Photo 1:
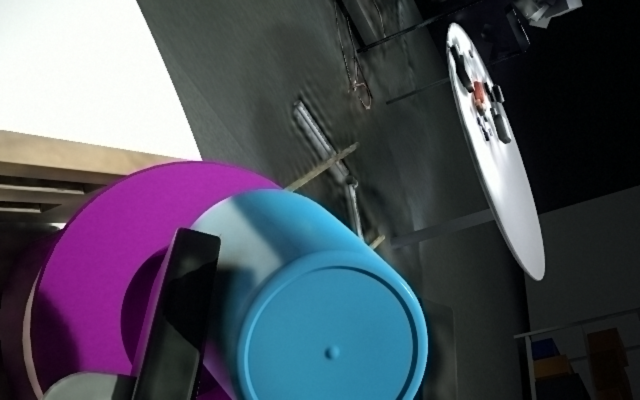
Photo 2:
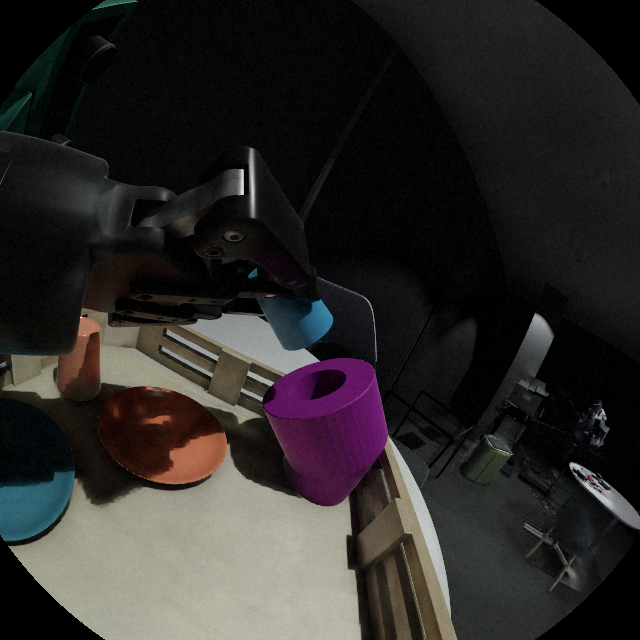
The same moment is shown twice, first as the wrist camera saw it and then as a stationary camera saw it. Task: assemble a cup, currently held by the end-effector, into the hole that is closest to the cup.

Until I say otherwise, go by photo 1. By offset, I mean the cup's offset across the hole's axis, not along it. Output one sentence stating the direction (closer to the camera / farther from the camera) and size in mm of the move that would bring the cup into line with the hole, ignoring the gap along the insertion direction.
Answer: Move it 4.1 mm closer to the camera.
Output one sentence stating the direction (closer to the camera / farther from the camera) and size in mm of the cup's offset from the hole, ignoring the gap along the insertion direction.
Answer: The cup is 4.1 mm farther from the camera.
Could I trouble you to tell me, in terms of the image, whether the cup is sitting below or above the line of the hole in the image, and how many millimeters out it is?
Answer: Above, 4.5 mm
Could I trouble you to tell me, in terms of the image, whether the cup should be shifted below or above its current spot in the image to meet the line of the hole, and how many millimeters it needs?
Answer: Below, 4.5 mm
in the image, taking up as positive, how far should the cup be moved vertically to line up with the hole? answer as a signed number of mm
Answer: -4.5 mm
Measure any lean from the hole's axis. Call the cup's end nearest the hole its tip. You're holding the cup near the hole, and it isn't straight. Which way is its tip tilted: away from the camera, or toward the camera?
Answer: away
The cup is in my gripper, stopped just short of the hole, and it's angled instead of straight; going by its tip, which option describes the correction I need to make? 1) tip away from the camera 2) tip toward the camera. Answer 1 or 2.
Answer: 2
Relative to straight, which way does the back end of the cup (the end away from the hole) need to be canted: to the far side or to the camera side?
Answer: Far side
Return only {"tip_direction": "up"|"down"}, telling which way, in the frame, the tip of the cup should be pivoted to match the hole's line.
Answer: {"tip_direction": "down"}
